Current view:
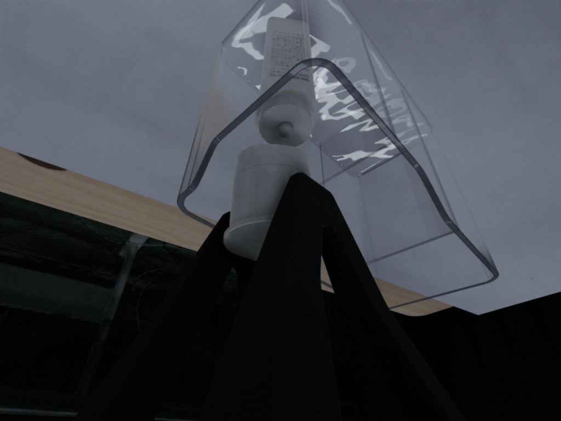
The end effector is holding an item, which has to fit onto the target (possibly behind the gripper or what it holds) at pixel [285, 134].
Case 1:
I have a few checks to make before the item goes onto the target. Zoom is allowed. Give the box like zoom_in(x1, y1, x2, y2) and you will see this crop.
zoom_in(210, 100, 350, 240)
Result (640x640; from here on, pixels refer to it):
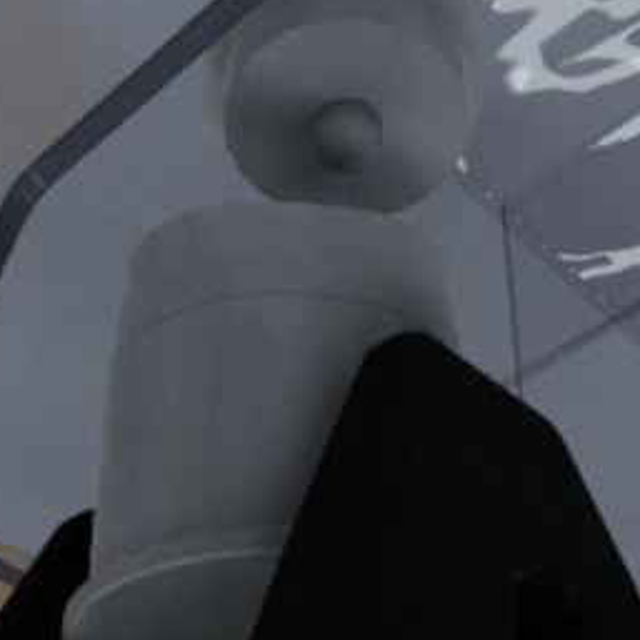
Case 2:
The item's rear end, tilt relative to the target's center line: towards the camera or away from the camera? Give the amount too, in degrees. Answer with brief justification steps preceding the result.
If it were straight, the item would be seen about 45° from end-on
It's seen about 52° from end-on
Its rear end leans 52 - 45 = 7° away from the camera, so its leading end points towards the camera
=> away, 7°
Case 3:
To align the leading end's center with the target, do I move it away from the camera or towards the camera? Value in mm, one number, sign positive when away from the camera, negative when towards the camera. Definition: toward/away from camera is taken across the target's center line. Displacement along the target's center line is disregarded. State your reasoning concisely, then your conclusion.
Leading end at (285, 313), target at (346, 159)
Gap along the axis ≈ 16.1 mm
Pushed straight on, it lands at (291, 163)
Its miss has a component of 4.7 px away from the camera
Scale that way ≈ 10.48 px/mm
Offset = 4.7 / 10.48 = 0.4 mm
=> -0.4
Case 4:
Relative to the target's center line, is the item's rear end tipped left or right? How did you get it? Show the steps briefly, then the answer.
Leading end at (285, 313)
10 mm back along its center line: (286, 434)
If it were straight, that would be at (281, 423)
The difference has a component of 4.7 px right
At about 15.28 px/mm, that's 4.7 / 15.28 = 0.3 mm
Its rear end leans asin(0.3 / 10) = 2° that way, so its leading end points left
=> right
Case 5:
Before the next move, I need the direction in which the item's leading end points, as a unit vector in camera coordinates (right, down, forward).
[-0.02, -0.86, 0.51]
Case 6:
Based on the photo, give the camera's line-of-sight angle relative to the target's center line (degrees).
39°
